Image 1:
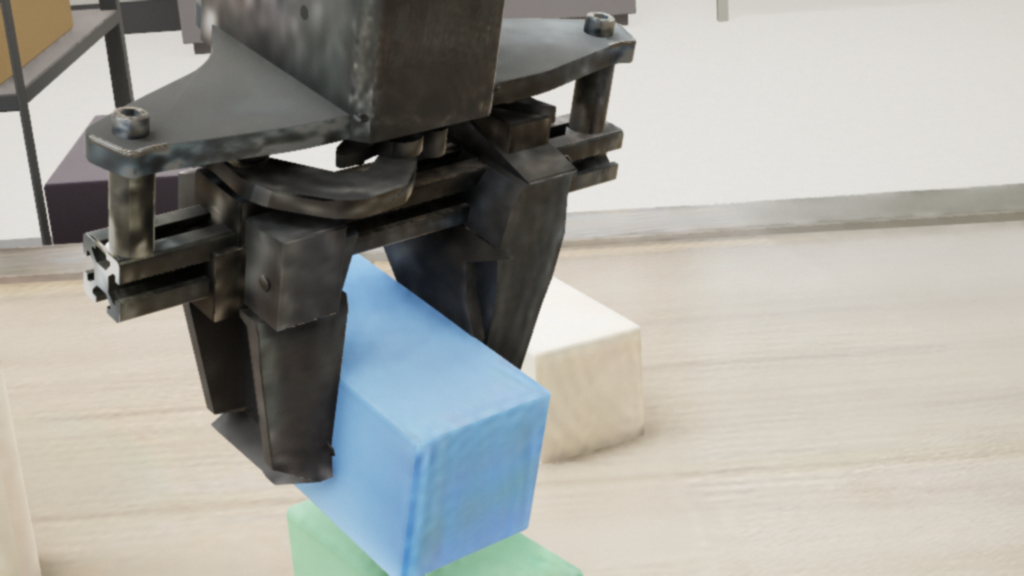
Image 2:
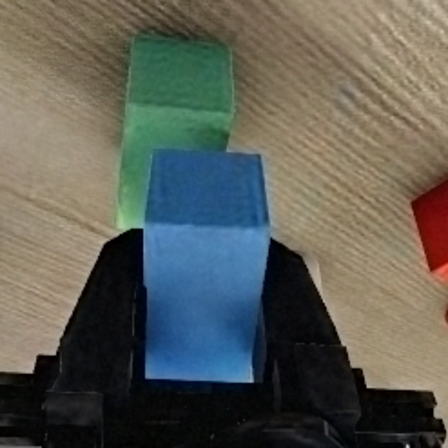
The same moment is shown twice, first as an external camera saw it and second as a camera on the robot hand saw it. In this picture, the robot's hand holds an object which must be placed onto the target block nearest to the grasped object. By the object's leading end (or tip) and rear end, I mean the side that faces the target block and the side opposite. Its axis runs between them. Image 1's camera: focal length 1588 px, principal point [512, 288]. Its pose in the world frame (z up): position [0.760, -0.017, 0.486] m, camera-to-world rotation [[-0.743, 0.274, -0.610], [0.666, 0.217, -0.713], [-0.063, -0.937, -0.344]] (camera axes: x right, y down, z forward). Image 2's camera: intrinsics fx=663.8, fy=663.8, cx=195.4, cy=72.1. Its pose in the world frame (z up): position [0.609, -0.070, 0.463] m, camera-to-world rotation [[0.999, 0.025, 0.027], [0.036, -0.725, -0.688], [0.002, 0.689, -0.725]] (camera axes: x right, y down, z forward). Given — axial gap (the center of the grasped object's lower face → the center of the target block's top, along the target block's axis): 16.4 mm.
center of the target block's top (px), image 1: [426, 536]
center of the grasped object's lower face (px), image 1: [364, 466]
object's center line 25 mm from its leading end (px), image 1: [376, 349]
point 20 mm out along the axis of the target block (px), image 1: [417, 437]
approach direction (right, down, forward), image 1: [0.06, 0.94, 0.34]
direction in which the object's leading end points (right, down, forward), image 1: [-0.13, 0.86, 0.50]
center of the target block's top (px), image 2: [168, 178]
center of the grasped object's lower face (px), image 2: [200, 235]
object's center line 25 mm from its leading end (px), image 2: [199, 306]
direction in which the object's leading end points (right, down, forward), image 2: [0.01, -0.48, 0.88]
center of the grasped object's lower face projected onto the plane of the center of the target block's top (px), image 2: [199, 187]
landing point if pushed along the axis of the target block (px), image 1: [373, 547]
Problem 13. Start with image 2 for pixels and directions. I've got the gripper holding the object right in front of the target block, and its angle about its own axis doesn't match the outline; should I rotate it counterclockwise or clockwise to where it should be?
Rotate it 5° clockwise.
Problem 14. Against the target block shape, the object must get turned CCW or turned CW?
CW
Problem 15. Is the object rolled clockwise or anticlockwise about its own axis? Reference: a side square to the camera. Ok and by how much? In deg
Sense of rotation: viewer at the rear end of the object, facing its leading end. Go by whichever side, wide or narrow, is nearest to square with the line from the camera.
clockwise, 3 degrees
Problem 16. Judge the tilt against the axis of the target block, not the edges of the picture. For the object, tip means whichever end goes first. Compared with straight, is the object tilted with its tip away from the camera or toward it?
It's tilted with its tip away from the camera.
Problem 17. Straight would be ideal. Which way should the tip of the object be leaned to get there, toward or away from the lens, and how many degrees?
Toward the lens, 15°
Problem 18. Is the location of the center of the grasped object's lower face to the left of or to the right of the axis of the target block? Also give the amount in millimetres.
right, 9.1 mm
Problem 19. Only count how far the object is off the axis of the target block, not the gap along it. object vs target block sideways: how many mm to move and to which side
9.1 mm, left
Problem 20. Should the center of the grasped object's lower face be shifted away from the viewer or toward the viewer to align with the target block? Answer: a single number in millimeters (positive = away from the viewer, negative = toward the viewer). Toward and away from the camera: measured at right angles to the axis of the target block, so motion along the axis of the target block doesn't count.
-4.1
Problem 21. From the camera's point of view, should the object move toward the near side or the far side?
Toward the near side.
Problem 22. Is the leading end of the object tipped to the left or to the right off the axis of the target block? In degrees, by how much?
right, 1 degree
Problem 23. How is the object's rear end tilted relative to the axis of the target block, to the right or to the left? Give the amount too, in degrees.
left, 1 degree
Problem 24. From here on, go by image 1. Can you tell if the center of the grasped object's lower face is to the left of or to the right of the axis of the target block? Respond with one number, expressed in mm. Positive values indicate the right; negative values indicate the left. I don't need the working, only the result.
-9.8
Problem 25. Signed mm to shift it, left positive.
-9.8 mm
